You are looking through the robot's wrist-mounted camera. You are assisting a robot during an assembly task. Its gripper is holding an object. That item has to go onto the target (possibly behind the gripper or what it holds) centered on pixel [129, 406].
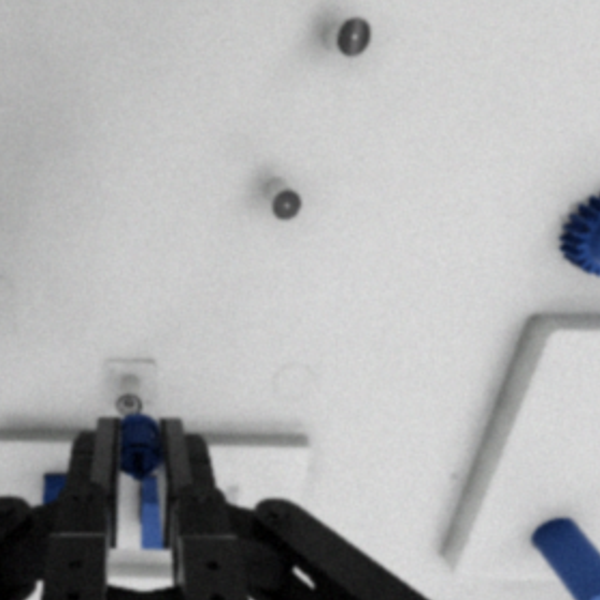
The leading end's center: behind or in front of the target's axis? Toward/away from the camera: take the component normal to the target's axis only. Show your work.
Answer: Leading end at (137, 431), target at (129, 406)
Gap along the axis ≈ 11.3 mm
Pushed straight on, it lands at (138, 413)
Its miss has a component of 6.7 px away from the viewer
Scale that way ≈ 2.64 px/mm
Offset = 6.7 / 2.64 = 2.5 mm
So: behind
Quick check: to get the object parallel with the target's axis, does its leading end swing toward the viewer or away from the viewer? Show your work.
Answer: If it were straight, the object would be seen about 31° from end-on
It's seen about 37° from end-on
Its back end leans 37 - 31 = 6° away from the viewer, so its leading end points toward the viewer
So: away
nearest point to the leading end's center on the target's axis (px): (128, 423)
